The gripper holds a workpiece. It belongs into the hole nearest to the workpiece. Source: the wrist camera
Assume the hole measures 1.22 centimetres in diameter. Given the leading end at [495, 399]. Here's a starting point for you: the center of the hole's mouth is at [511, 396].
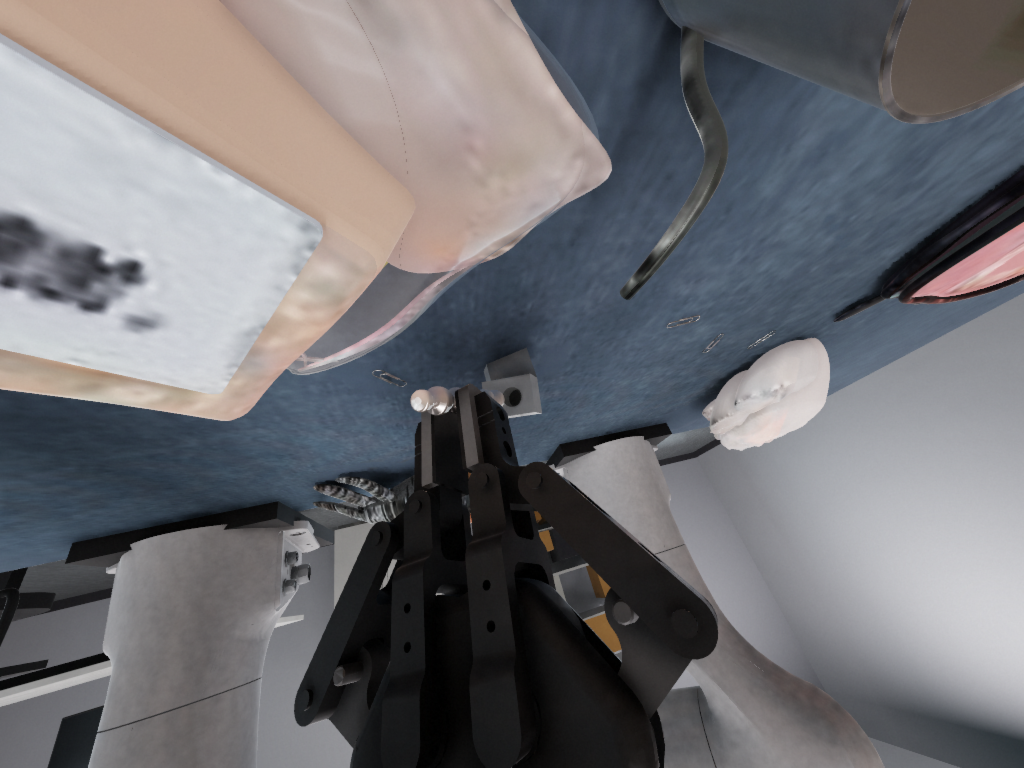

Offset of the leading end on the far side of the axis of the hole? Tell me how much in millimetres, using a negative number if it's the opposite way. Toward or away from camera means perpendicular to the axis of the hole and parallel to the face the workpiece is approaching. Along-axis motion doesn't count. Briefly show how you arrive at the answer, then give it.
Leading end at [495, 399], hole at [511, 396]
Gap along the axis ≈ 12.6 mm
Pushed straight in, it lands at [502, 401]
Its miss has a component of 8.3 px away from the camera
Scale that way ≈ 1.53 px/mm
Offset = 8.3 / 1.53 = 5.4 mm
=> 5.4
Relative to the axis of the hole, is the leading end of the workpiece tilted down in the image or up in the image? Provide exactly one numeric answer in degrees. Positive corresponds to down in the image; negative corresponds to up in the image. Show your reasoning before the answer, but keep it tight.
Leading end at [495, 399]
50 mm back along its center line: [456, 400]
If it were straight, that would be at [458, 392]
The difference has a component of 8.4 px down in the image
At about 2.25 px/mm, that's 8.4 / 2.25 = 3.7 mm
Its tail end leans asin(3.7 / 50) = 4° that way, so its leading end points up in the image
=> -4
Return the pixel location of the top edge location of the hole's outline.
[514, 387]
